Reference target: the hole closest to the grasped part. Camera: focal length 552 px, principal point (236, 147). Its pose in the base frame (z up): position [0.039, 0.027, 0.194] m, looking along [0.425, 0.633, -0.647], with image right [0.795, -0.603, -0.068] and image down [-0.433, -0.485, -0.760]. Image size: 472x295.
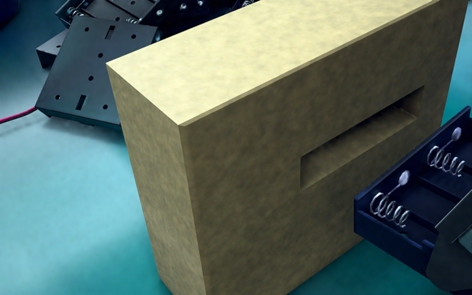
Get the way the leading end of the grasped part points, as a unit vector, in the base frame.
[-0.07, 1.00, -0.07]

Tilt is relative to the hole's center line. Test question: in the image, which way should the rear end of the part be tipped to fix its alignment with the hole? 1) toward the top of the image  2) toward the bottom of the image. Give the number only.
2

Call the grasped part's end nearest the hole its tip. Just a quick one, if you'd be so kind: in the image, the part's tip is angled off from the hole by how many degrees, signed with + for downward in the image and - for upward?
+5.7°

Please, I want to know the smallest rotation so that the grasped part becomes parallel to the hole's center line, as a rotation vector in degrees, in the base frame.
[4, 0, -4]

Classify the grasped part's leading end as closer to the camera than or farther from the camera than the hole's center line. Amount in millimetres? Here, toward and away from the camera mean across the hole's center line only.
0.4 mm closer

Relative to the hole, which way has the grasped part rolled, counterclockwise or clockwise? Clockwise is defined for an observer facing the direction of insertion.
counterclockwise

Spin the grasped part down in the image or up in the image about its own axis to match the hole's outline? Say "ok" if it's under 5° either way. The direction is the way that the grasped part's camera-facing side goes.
ok

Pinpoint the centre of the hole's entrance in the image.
(364, 136)

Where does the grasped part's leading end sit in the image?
(411, 164)

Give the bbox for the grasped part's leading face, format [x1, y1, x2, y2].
[351, 103, 465, 231]

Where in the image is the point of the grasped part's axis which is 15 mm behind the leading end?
(451, 183)

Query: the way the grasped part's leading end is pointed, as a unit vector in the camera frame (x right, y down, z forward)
[-0.65, -0.40, 0.65]

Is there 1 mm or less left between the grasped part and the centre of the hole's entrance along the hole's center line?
no

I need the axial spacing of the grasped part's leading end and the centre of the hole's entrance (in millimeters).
21.1

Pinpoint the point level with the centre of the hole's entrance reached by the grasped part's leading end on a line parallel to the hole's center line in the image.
(364, 135)

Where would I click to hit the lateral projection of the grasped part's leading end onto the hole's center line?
(411, 165)

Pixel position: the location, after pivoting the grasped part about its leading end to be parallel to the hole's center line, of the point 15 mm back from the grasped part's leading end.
(448, 187)
